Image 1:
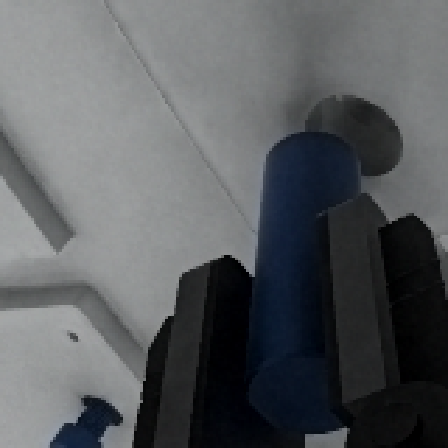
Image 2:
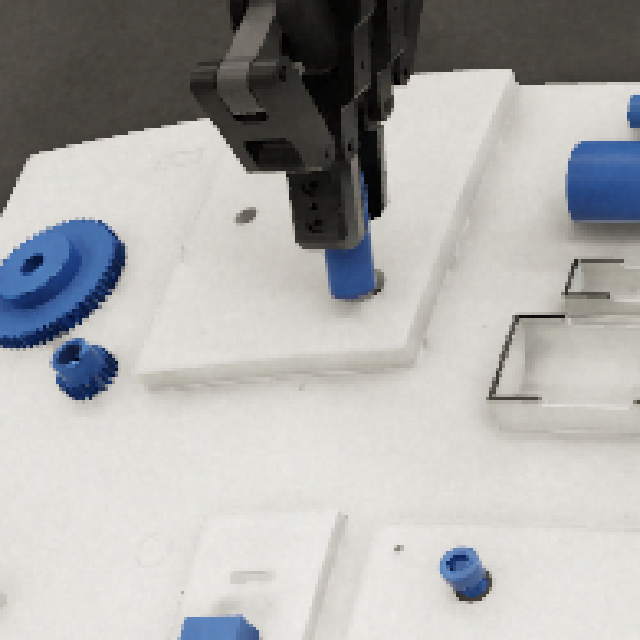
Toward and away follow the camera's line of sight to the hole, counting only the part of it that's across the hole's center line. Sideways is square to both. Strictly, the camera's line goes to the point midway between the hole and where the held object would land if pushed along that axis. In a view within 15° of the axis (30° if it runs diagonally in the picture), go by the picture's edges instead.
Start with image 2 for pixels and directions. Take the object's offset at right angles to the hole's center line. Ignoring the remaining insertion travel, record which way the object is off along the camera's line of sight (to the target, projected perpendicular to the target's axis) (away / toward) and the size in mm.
Toward, 5 mm
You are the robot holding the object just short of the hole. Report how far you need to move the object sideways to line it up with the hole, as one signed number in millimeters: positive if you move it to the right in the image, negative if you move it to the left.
+3 mm
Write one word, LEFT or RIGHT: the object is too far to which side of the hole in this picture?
LEFT
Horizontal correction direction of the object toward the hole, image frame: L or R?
R
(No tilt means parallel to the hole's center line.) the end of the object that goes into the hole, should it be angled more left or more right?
right
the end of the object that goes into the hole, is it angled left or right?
left
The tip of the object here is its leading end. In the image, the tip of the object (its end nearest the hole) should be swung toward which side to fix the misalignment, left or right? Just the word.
right
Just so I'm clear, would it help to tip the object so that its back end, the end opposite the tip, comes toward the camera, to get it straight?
Yes
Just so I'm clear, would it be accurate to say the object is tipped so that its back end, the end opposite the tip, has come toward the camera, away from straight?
No
